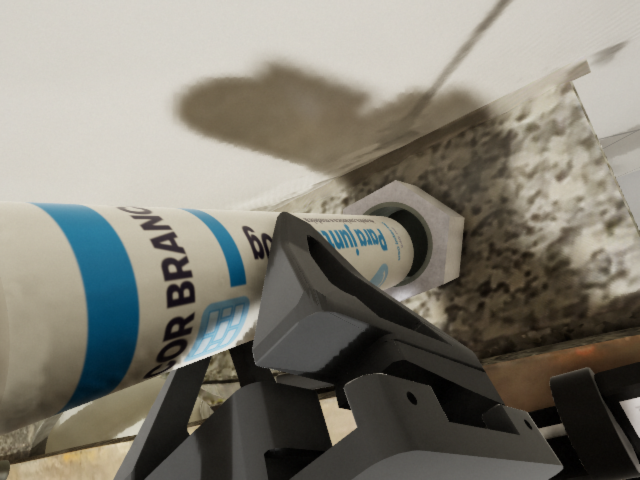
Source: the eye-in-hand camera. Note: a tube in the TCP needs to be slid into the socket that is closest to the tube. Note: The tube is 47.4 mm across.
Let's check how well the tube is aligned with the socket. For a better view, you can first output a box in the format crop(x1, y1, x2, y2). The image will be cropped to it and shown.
crop(190, 60, 490, 360)
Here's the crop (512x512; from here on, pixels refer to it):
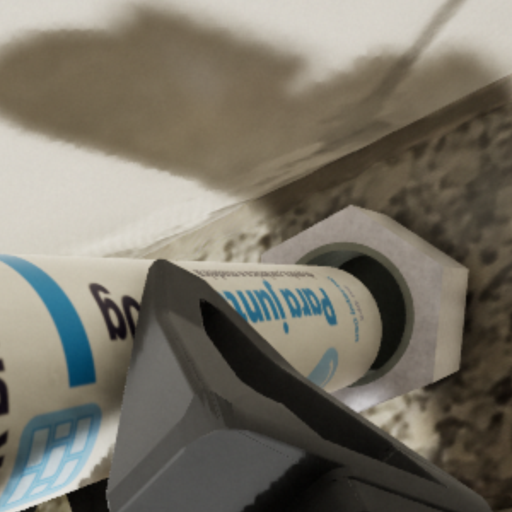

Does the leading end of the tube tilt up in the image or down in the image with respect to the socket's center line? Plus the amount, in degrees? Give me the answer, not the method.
up, 1°

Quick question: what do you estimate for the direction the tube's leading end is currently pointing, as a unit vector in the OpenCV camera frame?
[0.49, -0.03, 0.87]

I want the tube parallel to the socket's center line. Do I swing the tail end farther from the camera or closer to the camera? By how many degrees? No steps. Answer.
0°

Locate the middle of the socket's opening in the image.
[341, 314]

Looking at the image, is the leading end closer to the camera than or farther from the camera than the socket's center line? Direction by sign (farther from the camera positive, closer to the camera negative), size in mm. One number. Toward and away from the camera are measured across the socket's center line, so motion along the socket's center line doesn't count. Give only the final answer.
7.4

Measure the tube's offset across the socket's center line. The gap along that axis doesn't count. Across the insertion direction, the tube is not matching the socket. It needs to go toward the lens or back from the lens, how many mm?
Toward the lens, 7.4 mm.

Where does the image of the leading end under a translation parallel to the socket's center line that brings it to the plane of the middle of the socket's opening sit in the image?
[324, 328]

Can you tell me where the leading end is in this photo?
[320, 328]

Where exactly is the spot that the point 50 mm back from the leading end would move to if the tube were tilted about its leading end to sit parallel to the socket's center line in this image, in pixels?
[262, 336]

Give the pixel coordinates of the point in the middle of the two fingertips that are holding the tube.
[112, 346]

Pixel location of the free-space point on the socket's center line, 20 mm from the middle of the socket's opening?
[321, 316]
